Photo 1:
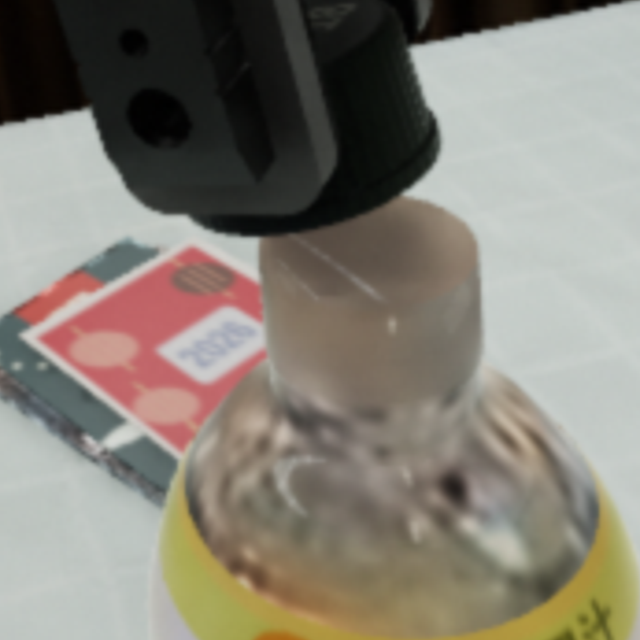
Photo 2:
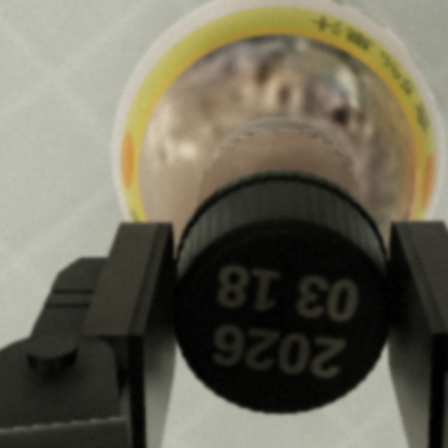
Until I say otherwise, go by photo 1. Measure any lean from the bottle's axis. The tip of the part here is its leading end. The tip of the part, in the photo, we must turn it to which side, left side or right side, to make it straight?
left
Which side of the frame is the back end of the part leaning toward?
Left
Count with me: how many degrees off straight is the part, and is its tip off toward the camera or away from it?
4 degrees, toward the camera.
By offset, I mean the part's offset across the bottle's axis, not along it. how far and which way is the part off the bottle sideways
6.0 mm left
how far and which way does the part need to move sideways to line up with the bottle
6.0 mm right
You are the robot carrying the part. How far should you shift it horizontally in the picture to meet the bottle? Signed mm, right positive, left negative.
+6.0 mm
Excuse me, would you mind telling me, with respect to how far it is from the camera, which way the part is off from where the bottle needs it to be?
Too far from the camera
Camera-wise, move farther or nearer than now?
Nearer
